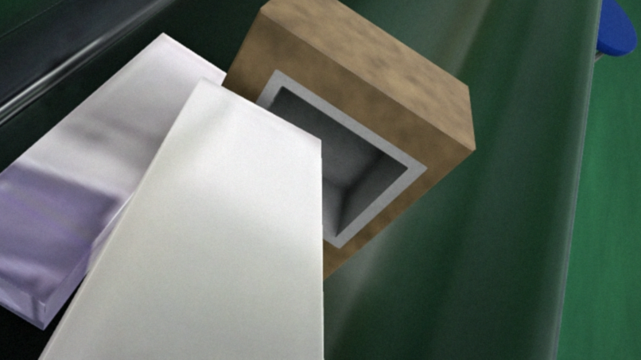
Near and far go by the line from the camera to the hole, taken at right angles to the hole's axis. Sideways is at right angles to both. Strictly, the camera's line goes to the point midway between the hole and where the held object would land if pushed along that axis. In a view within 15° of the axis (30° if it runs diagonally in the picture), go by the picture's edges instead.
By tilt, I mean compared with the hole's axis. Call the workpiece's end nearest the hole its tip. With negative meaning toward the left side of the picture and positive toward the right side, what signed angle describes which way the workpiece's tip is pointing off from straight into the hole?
-12°
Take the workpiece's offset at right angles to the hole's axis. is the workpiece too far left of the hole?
yes
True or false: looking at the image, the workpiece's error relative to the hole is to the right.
False
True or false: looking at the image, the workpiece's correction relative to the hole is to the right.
True
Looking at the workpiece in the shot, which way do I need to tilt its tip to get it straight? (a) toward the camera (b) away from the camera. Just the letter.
a
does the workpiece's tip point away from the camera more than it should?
yes
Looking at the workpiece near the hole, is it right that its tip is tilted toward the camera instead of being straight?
No
